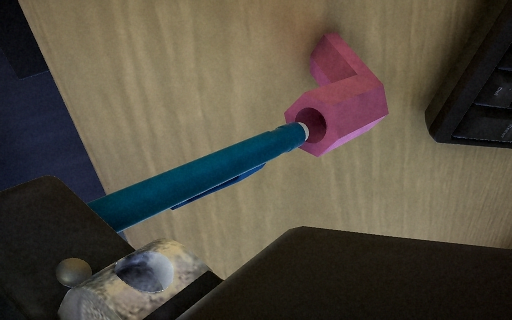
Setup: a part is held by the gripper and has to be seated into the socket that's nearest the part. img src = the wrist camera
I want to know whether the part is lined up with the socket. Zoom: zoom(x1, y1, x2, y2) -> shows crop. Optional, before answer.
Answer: zoom(240, 70, 350, 180)
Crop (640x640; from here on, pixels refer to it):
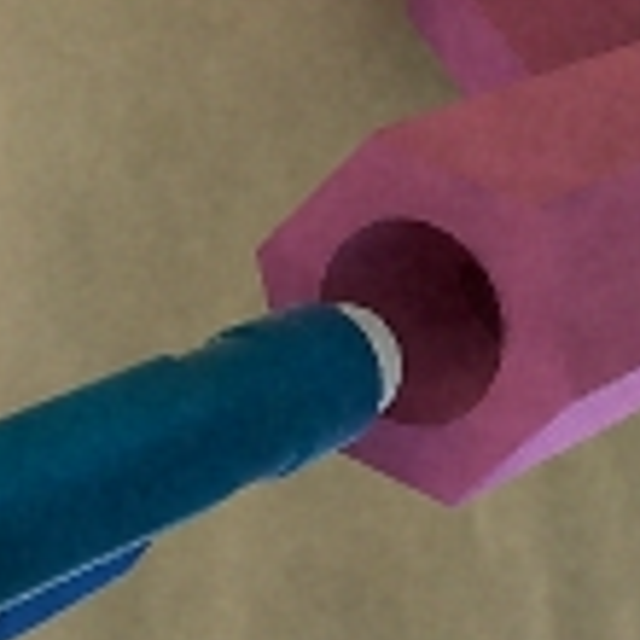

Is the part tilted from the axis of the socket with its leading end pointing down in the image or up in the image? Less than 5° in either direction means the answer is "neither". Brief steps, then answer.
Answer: Leading end at [357, 358]
30 mm back along its center line: [19, 504]
If it were straight, that would be at [20, 505]
The difference has a component of 1.7 px up in the image
At about 21.2 px/mm, that's 1.7 / 21.2 = 0.1 mm
Its rear end leans asin(0.1 / 30) = 0° that way
Final answer: neither

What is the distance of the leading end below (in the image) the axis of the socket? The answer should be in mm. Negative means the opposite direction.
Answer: +0.6

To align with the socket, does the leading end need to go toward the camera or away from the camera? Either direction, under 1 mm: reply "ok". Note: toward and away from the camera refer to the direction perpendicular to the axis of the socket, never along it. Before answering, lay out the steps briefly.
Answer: Leading end at [357, 358], socket at [409, 323]
Gap along the axis ≈ 2.1 mm
Pushed straight in, it lands at [377, 349]
Its miss has a component of 39.9 px away from the camera
Scale that way ≈ 15.18 px/mm
Offset = 39.9 / 15.18 = 2.6 mm
Final answer: toward

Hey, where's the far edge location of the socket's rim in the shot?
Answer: [329, 358]

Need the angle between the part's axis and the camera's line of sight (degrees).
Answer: 35°

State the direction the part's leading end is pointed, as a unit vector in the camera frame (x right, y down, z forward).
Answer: [0.59, -0.27, 0.76]

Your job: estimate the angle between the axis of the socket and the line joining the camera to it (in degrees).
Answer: 34°
